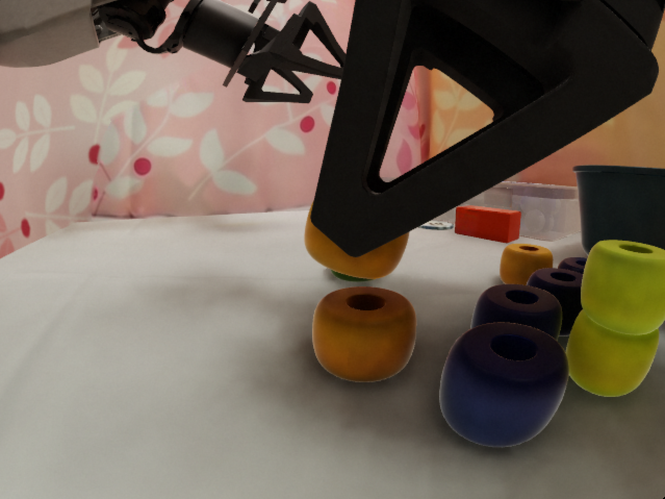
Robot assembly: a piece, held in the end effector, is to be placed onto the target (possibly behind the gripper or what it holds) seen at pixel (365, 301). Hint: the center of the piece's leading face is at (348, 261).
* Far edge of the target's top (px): (365, 284)
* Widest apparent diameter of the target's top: 94 px
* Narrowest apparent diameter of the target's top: 38 px
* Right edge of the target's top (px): (412, 301)
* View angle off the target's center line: 66.2°
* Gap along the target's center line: 9 mm
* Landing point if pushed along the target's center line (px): (347, 289)

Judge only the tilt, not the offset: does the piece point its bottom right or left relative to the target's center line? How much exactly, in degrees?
Left, 14.8°

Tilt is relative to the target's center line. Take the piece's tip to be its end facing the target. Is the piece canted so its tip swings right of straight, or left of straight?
Left

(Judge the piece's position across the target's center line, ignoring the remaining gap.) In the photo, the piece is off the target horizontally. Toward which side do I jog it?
The right side

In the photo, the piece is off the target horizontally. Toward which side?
The left side

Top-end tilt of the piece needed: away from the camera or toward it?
The top end needs tilting 1.8° away from the camera.

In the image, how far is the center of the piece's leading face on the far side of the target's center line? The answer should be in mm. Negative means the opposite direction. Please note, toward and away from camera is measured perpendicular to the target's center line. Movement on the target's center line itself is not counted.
9

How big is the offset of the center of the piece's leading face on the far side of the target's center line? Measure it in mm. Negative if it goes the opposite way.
9
